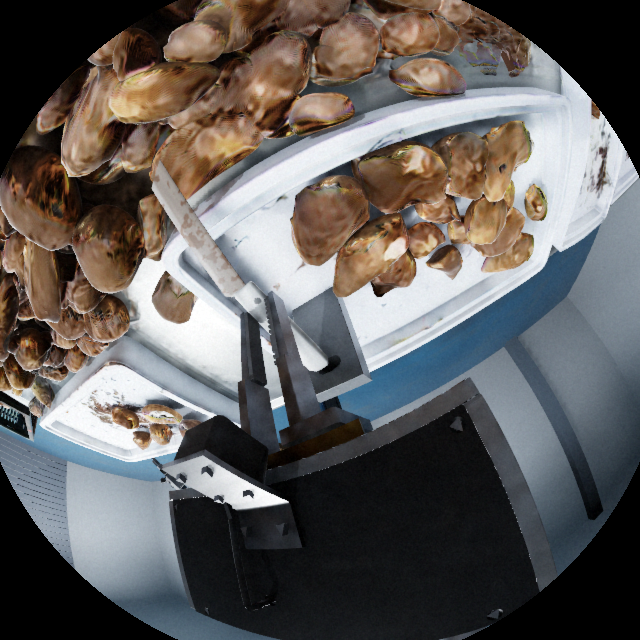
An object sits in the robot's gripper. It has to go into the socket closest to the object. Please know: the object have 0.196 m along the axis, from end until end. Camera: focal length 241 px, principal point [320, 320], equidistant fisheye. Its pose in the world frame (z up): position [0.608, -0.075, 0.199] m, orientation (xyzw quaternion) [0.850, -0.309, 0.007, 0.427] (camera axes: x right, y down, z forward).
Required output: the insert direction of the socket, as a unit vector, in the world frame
[0.00, -1.00, 0.00]
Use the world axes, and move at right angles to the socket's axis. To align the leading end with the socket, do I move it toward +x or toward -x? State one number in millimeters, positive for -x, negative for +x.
-5
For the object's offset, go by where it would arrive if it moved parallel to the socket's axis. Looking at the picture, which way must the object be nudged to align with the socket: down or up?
Up
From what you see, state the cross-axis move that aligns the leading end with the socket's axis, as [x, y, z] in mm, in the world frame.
[4.9, 0.0, -1.4]
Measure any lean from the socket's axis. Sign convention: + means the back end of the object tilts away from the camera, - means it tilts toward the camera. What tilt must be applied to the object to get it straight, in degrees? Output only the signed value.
-11.5
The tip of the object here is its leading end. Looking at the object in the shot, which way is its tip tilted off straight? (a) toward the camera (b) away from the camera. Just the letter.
a
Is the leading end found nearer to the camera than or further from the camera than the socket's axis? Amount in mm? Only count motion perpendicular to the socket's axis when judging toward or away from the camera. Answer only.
2 mm further
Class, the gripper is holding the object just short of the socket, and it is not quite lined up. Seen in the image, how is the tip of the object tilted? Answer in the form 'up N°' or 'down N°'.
down 10.4°
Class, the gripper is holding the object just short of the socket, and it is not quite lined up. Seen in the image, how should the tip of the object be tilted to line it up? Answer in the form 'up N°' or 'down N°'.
up 10.4°
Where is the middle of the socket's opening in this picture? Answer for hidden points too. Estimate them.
[329, 364]
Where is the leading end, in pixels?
[322, 367]
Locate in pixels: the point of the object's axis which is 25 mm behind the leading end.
[305, 350]
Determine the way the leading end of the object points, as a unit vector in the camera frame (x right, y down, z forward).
[0.54, 0.64, 0.55]
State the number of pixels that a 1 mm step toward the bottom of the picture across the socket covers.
1.1
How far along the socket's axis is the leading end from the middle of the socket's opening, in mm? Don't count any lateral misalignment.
5 mm
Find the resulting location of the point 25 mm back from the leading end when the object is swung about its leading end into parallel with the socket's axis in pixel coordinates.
[305, 357]
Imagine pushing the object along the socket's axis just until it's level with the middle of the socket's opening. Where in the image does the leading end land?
[325, 368]
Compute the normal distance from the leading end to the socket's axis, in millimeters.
5
